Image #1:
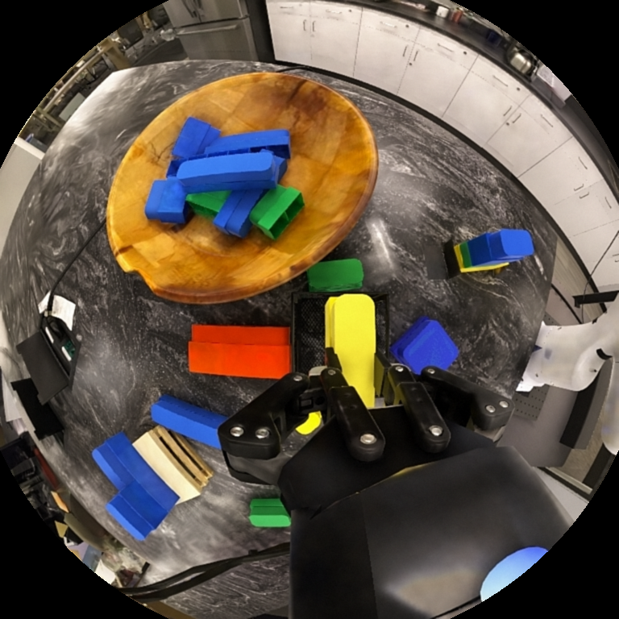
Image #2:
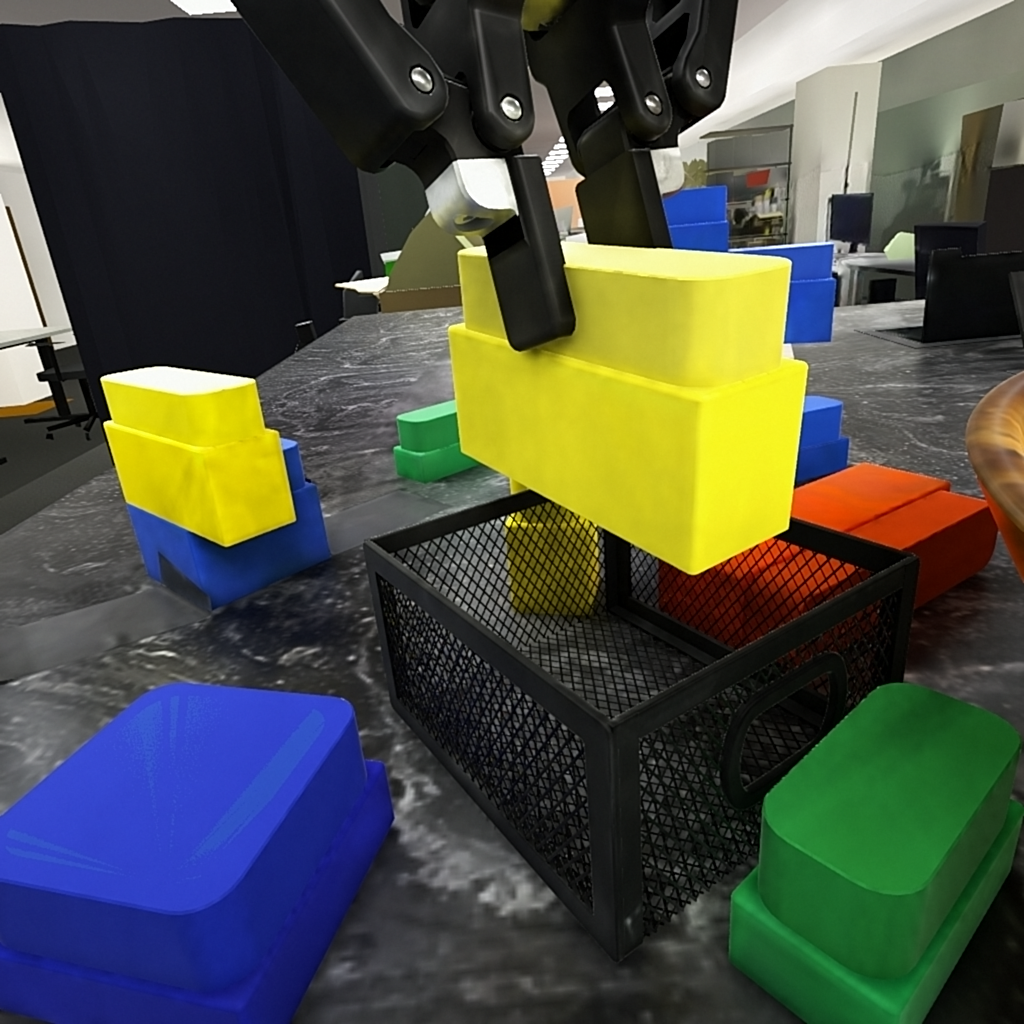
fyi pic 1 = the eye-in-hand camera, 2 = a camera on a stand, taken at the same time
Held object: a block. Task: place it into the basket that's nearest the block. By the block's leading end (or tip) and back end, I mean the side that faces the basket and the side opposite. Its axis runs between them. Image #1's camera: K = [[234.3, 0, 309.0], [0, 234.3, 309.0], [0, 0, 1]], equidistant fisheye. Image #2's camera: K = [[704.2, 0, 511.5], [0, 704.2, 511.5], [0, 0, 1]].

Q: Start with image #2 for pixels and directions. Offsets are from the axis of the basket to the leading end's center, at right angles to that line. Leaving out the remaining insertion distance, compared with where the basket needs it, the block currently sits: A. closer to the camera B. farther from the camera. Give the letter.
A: B
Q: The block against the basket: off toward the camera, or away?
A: away
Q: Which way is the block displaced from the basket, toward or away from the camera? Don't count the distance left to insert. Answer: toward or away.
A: away
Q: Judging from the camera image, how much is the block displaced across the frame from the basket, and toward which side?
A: 3 mm toward the left
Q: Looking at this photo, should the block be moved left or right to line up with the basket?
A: It should be moved right.
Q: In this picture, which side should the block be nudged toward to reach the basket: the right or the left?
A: It should be nudged toward the right.
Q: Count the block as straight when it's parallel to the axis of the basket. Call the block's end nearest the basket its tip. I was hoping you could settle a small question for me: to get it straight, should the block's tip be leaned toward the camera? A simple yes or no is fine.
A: Yes
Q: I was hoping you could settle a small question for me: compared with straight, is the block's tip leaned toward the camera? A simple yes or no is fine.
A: No
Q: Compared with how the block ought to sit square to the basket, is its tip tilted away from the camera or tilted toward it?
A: Away from the camera
